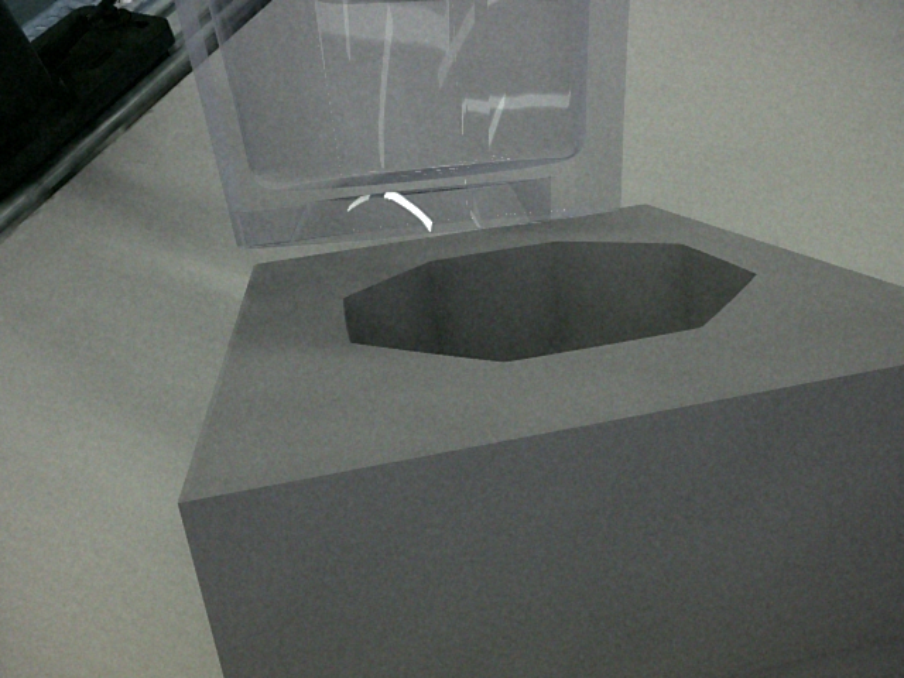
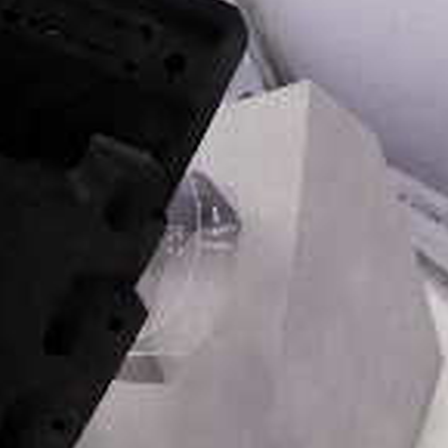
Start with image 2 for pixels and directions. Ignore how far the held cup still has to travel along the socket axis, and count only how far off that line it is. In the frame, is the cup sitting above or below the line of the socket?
Above

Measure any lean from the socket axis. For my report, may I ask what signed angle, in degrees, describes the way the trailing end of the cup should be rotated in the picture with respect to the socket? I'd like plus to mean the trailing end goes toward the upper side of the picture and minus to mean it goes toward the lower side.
+9°

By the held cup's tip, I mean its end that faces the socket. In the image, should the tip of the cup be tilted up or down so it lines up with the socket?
down

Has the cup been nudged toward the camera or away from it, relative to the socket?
Toward it

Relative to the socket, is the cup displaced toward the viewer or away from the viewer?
Toward the viewer

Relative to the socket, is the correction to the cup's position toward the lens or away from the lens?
Away from the lens
